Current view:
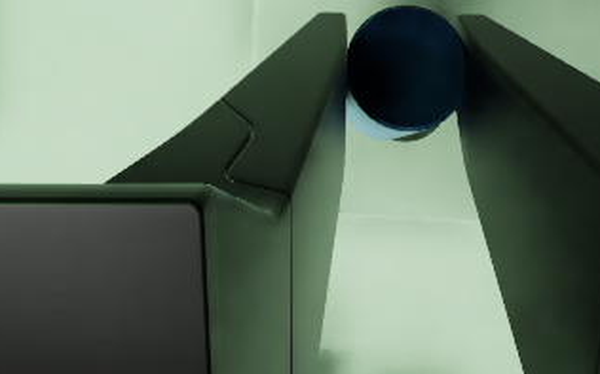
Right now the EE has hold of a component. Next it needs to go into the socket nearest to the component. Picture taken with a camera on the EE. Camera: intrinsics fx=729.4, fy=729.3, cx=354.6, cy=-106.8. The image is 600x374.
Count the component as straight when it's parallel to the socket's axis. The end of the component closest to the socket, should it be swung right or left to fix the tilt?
It should be swung right.
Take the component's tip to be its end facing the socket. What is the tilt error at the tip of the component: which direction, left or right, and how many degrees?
Left, 5°
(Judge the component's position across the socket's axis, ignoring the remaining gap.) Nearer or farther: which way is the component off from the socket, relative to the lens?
Nearer
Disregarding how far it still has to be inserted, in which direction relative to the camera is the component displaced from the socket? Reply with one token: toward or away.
toward
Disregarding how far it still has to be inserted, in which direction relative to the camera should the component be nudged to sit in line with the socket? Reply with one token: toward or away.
away
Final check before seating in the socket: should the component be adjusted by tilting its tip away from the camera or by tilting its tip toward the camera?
It should be adjusted by tilting its tip 24° toward the camera.
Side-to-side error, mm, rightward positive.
-4 mm
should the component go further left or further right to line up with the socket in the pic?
further right
